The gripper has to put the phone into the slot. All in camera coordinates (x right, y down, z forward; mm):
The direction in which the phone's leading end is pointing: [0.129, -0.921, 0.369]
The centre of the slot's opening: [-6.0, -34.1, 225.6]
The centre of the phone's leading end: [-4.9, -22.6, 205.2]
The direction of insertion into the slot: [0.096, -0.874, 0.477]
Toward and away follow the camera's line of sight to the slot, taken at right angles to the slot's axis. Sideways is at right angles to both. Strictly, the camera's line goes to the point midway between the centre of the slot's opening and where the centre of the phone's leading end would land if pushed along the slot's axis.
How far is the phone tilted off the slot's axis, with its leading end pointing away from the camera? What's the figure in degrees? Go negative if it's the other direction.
-7

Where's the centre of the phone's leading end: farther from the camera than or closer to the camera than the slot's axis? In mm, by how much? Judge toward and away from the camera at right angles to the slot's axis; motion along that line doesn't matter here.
13 mm closer

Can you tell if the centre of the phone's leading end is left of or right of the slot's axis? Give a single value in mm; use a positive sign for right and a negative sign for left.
2

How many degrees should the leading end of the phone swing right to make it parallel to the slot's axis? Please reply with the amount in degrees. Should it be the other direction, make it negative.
-1
